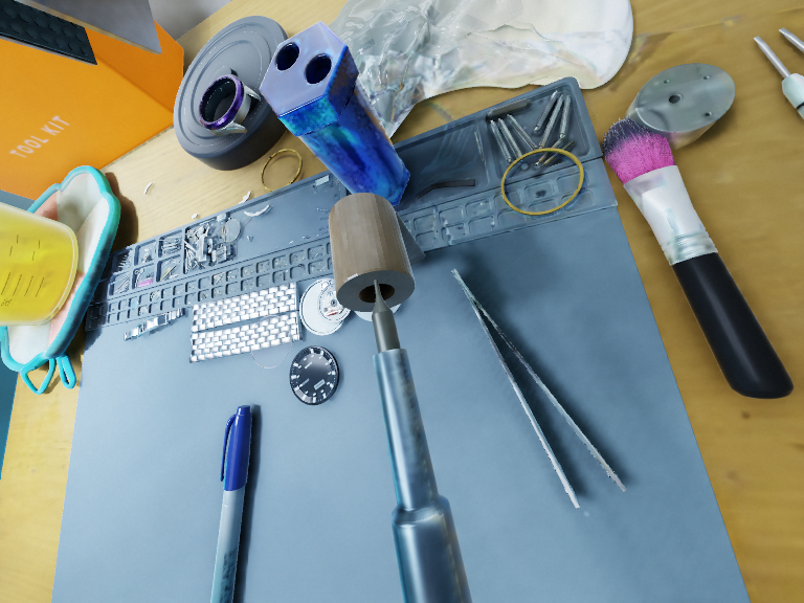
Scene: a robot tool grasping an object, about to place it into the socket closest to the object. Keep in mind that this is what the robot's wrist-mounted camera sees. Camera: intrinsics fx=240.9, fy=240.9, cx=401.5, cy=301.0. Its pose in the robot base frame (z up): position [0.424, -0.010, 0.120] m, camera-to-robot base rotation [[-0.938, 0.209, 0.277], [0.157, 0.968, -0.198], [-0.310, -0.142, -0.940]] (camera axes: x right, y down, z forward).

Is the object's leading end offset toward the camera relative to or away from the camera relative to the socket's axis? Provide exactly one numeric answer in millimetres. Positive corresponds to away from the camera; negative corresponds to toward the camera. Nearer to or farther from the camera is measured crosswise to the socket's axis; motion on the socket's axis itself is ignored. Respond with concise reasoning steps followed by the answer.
Leading end at [375, 280], socket at [377, 293]
Gap along the axis ≈ 1.7 mm
Pushed straight in, it lands at [374, 274]
Its miss has a component of 19.0 px toward the camera
Scale that way ≈ 1.98 px/mm
Offset = 19.0 / 1.98 = 9.6 mm
So: -9.6
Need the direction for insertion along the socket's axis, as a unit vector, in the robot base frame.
[0.14, -0.96, -0.24]
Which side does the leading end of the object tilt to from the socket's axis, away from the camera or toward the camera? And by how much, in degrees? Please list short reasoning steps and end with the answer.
Leading end at [375, 280]
50 mm back along its center line: [424, 532]
If it were straight, that would be at [428, 548]
The difference has a component of 13.5 px away from the camera
At about 2.57 px/mm, that's 13.5 / 2.57 = 5.3 mm
Its tail end leans asin(5.3 / 50) = 6° that way, so its leading end points toward the camera
So: Toward, 6°
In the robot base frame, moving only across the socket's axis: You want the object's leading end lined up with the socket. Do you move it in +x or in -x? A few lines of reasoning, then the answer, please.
Move right ≈ -0.3 mm, along [-0.93, -0.05, -0.36]
Move away from the camera ≈ 9.6 mm, along [0.34, 0.27, -0.90]
x: -0.3 × -0.93 + 9.6 × 0.34 = 3.5 mm
So: +x
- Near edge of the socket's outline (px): [375, 284]
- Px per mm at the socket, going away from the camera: 1.7
